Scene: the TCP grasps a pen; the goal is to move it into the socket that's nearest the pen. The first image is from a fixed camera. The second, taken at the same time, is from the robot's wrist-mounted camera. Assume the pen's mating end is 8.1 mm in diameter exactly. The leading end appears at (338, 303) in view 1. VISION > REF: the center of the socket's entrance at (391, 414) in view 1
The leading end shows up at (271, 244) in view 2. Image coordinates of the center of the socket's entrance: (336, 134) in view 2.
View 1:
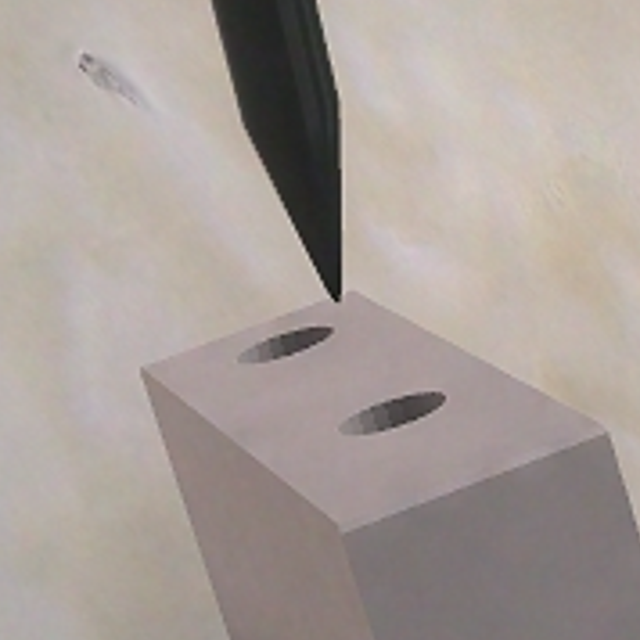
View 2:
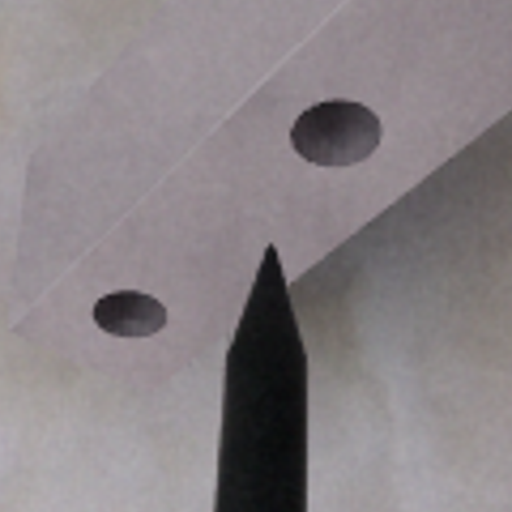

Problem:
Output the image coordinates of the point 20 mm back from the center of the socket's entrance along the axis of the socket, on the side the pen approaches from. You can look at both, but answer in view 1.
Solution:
(315, 175)
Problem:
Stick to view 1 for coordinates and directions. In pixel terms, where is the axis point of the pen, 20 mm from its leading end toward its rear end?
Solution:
(279, 65)
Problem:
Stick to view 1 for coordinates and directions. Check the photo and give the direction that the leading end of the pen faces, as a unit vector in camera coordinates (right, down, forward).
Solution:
[0.22, 0.94, 0.24]
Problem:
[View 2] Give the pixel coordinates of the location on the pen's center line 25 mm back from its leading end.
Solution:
(263, 443)
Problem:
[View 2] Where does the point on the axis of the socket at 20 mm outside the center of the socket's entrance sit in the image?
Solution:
(339, 295)
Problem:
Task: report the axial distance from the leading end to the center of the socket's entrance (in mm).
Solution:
7.8 mm
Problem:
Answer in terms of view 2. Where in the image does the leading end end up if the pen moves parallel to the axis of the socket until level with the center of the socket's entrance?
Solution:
(272, 186)
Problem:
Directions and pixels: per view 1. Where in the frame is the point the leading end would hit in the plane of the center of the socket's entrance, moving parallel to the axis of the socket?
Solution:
(366, 392)
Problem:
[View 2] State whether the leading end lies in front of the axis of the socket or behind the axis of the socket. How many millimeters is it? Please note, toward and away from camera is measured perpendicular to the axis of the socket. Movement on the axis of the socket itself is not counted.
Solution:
behind, 6.8 mm
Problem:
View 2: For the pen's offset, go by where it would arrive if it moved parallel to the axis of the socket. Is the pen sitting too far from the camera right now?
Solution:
Yes
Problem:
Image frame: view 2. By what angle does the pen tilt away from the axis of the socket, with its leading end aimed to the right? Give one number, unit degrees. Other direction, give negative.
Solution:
+1.2
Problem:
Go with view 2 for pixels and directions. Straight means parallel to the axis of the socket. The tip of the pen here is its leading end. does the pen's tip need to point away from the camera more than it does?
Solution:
no
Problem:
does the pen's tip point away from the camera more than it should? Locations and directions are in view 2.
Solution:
yes
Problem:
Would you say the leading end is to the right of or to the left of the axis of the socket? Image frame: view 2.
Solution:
left
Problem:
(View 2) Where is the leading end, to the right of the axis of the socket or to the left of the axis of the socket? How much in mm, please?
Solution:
left, 6.5 mm
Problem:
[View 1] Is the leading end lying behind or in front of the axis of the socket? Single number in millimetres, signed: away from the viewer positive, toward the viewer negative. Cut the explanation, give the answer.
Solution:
+9.3
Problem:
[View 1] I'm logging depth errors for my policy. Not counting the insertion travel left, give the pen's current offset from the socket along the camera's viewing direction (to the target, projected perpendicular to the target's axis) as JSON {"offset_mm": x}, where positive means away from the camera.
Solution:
{"offset_mm": 9.3}
